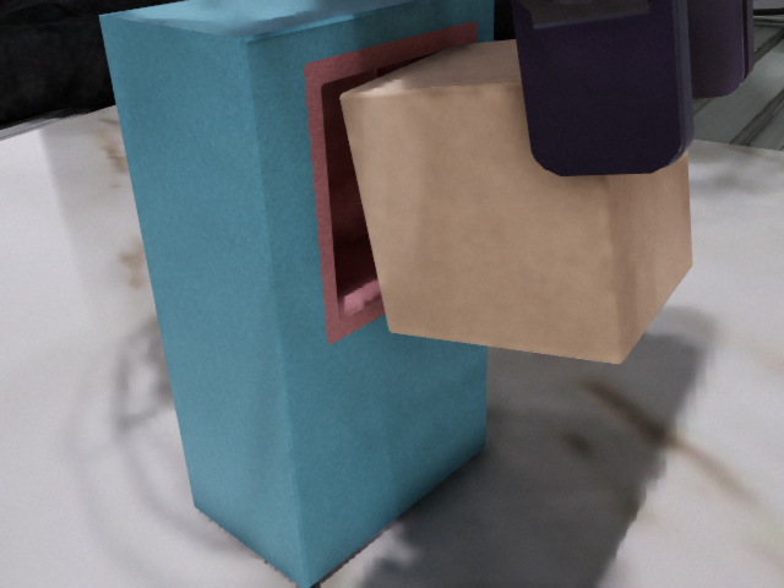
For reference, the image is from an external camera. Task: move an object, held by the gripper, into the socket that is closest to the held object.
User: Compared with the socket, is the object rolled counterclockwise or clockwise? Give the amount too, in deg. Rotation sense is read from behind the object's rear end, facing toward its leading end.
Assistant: 2° counterclockwise

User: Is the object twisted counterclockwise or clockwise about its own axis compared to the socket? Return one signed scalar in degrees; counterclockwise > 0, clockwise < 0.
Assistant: 2

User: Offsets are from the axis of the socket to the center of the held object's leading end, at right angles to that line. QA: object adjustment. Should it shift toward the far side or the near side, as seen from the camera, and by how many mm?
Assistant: Far side, 2.0 mm

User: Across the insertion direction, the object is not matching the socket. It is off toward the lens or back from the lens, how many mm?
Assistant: Toward the lens, 2.0 mm.

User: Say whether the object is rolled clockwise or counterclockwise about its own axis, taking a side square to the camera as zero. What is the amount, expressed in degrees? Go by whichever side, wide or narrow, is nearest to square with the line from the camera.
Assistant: 20° counterclockwise

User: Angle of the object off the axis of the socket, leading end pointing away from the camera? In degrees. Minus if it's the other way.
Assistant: -3

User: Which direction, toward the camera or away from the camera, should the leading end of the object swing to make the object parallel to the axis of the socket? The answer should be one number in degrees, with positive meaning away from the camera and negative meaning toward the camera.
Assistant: 3

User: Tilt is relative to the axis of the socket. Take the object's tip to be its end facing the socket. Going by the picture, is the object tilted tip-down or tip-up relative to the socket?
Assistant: tip-down

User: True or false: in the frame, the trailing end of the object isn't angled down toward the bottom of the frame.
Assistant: True

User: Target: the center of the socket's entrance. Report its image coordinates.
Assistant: (403, 181)

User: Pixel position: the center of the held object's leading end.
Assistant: (421, 184)

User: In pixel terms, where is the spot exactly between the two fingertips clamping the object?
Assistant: (656, 133)

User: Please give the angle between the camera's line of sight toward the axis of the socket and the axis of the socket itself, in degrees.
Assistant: 51

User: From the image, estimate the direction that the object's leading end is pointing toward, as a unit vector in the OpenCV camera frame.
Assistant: [-0.81, -0.09, 0.58]

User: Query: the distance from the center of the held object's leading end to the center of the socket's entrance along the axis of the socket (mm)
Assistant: 6.7

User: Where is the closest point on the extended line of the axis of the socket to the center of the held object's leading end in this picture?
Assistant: (426, 187)

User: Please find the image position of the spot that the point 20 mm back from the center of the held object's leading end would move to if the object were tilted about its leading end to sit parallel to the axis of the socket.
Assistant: (500, 206)

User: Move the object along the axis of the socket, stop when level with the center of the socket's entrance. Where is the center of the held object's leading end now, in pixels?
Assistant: (397, 178)
